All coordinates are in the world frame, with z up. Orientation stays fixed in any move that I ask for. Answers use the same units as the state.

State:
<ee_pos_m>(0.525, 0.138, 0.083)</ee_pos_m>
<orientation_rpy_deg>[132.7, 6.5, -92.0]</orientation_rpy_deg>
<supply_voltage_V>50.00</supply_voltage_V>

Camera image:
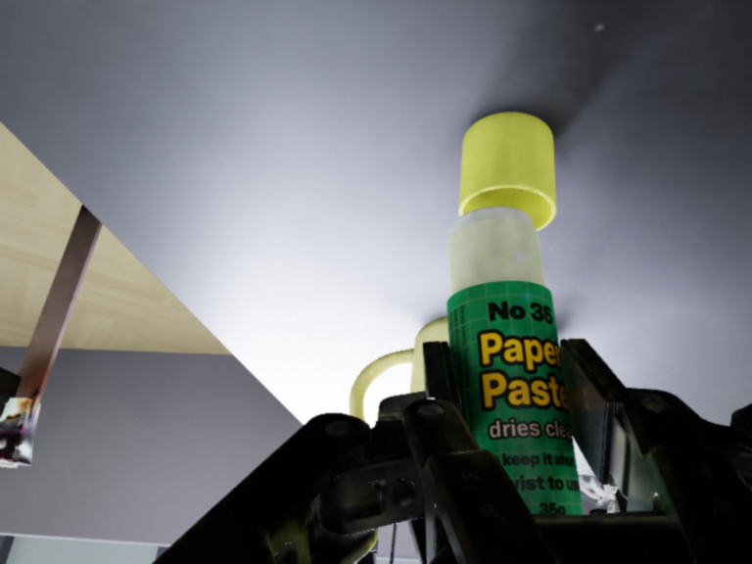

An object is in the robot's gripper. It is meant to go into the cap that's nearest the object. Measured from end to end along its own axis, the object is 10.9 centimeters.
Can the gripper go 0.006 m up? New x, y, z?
(0.525, 0.138, 0.089)
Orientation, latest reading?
[132.7, 6.5, -92.0]
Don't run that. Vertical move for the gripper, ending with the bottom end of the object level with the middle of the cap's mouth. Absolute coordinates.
(0.525, 0.138, 0.074)
